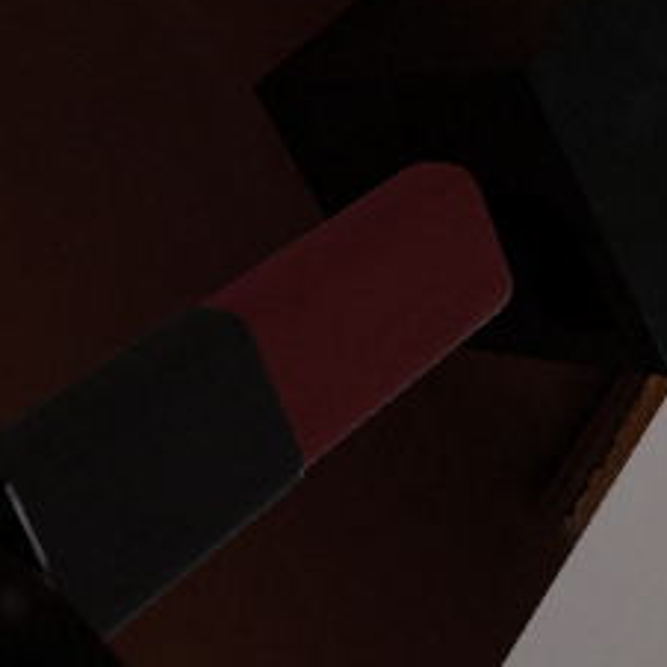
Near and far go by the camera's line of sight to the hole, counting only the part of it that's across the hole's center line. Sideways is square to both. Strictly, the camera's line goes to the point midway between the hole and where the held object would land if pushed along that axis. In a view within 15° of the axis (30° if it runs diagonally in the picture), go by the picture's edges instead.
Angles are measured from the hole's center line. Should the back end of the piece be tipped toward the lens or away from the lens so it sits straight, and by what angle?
Away from the lens, 2°
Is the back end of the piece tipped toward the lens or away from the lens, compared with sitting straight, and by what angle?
Toward the lens, 2°
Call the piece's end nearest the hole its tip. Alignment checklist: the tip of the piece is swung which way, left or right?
right
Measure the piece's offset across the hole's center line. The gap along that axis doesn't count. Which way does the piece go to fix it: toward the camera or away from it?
Away from the camera, 3.1 mm.
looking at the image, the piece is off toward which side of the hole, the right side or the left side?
the left side
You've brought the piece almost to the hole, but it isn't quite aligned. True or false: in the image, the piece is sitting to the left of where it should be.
True
